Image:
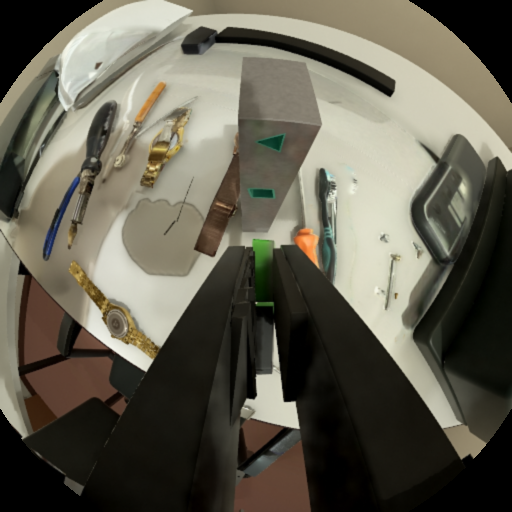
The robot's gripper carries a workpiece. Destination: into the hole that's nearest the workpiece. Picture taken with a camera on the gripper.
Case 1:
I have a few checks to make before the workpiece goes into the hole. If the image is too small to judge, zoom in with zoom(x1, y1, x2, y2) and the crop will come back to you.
zoom(120, 100, 360, 340)
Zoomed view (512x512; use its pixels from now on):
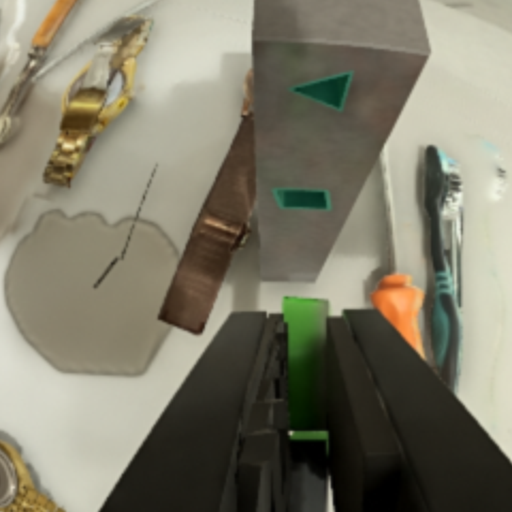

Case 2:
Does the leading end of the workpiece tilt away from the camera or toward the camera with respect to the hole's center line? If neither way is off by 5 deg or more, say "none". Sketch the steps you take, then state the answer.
If it were straight, the workpiece would be seen about 80° from end-on
It's seen about 73° from end-on
Its tail end leans 80 - 73 = 7° toward the camera, so its leading end points away from the camera
=> away

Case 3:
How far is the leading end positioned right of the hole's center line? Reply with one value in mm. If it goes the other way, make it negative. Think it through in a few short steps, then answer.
Leading end at x=308, y=299, hole at x=303, y=199
Gap along the axis ≈ 24.2 mm
Pushed straight in, it lands at x=307, y=186
Its miss has a component of 3.9 px right
Scale that way ≈ 4.62 px/mm
Offset = 3.9 / 4.62 = 0.8 mm
=> 0.8

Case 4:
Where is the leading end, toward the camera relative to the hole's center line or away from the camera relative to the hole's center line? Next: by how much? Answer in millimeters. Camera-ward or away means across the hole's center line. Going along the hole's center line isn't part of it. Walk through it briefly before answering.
Leading end at x=308, y=299, hole at x=303, y=199
Gap along the axis ≈ 24.2 mm
Pushed straight in, it lands at x=307, y=186
Its miss has a component of 12.9 px toward the camera
Scale that way ≈ 1.87 px/mm
Offset = 12.9 / 1.87 = 6.9 mm
=> toward, 6.9 mm

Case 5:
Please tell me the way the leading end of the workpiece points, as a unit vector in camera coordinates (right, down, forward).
[0.01, -0.98, 0.22]

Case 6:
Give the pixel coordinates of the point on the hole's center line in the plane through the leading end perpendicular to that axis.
x=304, y=305

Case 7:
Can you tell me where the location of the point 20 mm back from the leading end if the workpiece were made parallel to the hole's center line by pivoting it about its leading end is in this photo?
x=308, y=402
